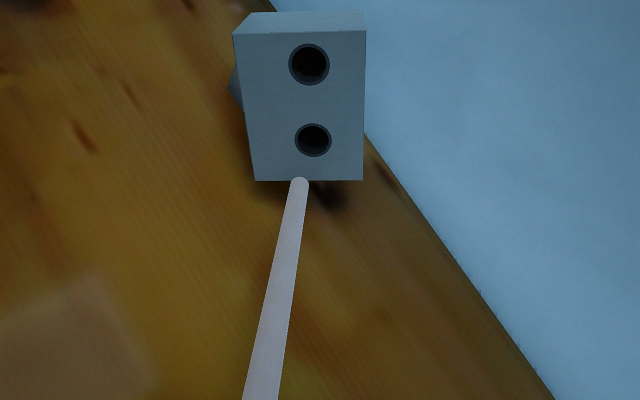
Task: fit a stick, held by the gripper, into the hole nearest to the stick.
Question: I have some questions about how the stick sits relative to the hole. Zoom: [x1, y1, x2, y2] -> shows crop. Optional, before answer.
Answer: [240, 100, 390, 250]
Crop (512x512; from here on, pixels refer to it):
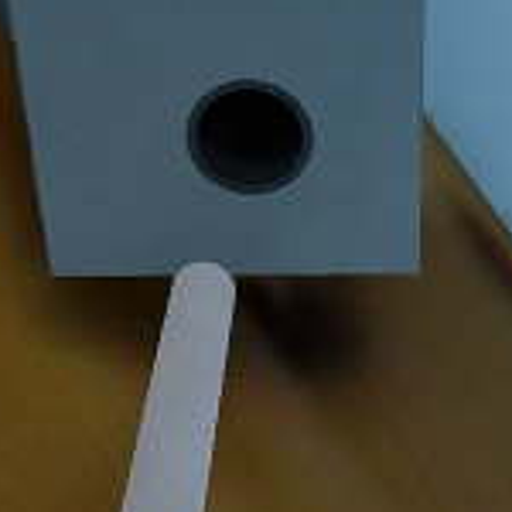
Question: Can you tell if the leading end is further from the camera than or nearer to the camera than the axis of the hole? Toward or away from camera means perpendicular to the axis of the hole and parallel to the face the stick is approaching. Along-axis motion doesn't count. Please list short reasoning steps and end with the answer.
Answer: Leading end at (204, 287), hole at (249, 138)
Gap along the axis ≈ 20.1 mm
Pushed straight in, it lands at (219, 201)
Its miss has a component of 66.5 px further from the camera
Scale that way ≈ 7.08 px/mm
Offset = 66.5 / 7.08 = 9.4 mm
Answer: Further
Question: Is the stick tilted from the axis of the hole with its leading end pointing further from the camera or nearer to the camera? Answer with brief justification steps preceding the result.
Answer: Leading end at (204, 287)
30 mm back along its center line: (175, 440)
If it were straight, that would be at (175, 456)
The difference has a component of 14.9 px nearer to the camera
At about 7.9 px/mm, that's 14.9 / 7.9 = 1.9 mm
Its tail end leans asin(1.9 / 30) = 4° that way, so its leading end points further from the camera
Answer: Further
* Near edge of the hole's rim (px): (257, 90)
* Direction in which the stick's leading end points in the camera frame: [0.05, -0.53, 0.85]
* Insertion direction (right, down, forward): [0.05, -0.58, 0.81]
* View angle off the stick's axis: 30°
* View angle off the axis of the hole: 27°
